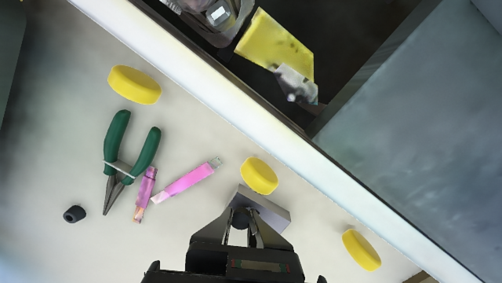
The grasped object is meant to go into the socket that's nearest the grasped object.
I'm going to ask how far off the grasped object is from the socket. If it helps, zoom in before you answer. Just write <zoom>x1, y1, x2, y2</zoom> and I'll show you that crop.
<zoom>200, 150, 300, 250</zoom>
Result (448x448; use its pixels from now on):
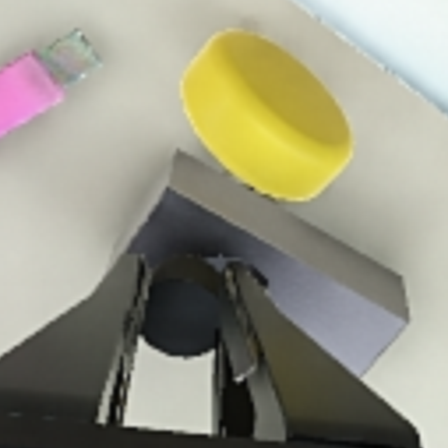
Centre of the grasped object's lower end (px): [187, 284]
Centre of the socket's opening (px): [225, 292]
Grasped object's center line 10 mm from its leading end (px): [181, 313]
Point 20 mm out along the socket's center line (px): [217, 354]
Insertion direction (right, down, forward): [0.09, -0.31, 0.95]
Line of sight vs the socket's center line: 41°
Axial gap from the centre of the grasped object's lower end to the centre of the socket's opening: 2.8 mm
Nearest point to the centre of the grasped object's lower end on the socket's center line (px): [224, 300]
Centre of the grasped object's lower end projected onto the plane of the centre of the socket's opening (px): [189, 276]
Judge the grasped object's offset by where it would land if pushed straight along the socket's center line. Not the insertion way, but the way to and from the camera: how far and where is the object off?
2.8 mm too close to the camera
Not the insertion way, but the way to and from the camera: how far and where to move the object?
2.8 mm farther from the camera
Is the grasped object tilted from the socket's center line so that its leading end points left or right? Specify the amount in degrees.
1° right
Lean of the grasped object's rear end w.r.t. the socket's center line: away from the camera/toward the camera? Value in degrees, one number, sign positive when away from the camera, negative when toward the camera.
0
